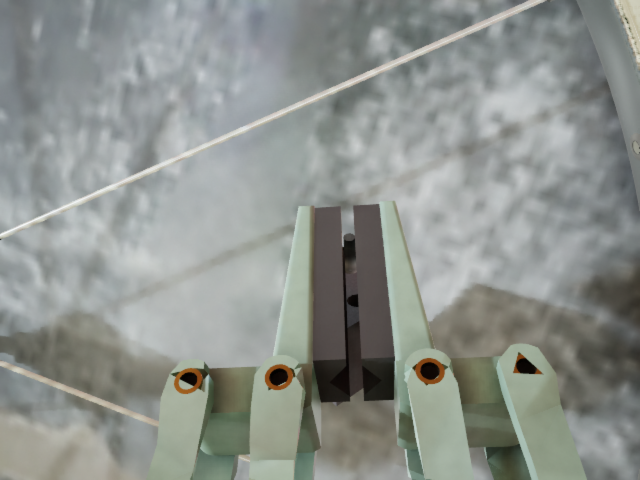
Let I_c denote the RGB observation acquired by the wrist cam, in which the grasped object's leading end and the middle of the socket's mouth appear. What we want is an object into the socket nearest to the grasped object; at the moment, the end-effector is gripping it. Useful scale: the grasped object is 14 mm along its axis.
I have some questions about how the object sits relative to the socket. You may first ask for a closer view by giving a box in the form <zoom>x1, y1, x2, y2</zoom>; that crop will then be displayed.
<zoom>310, 210, 430, 330</zoom>
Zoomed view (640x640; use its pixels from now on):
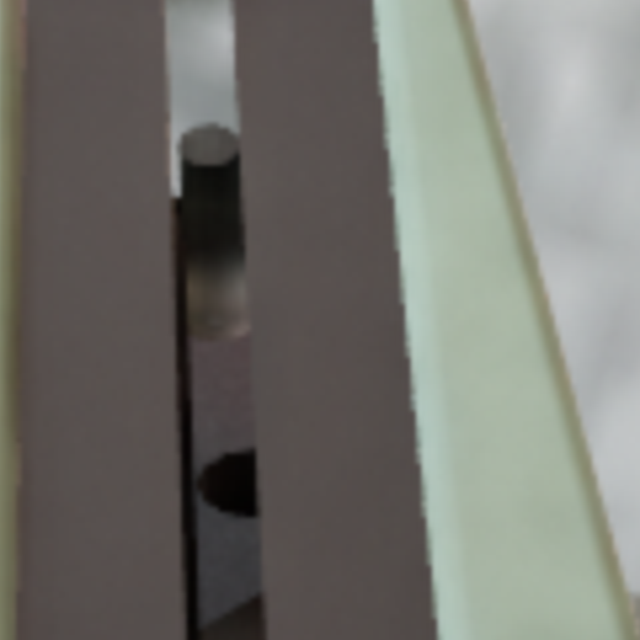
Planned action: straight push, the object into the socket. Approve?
Not yet. Tilt the object's back end 13° away from the viewer, pivoting on its leading end. Shift the object 1.7 mm to the right and 2.3 mm toward the viewer. Then push it straight in.
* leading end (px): (217, 313)
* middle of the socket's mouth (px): (254, 482)
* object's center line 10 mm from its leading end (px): (211, 190)
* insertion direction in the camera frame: [0.07, 0.87, 0.49]
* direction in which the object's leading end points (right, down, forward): [0.08, 0.74, 0.67]
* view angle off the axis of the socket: 54°
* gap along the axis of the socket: 10.8 mm
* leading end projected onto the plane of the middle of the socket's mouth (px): (225, 461)
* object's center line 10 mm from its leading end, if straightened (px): (210, 168)
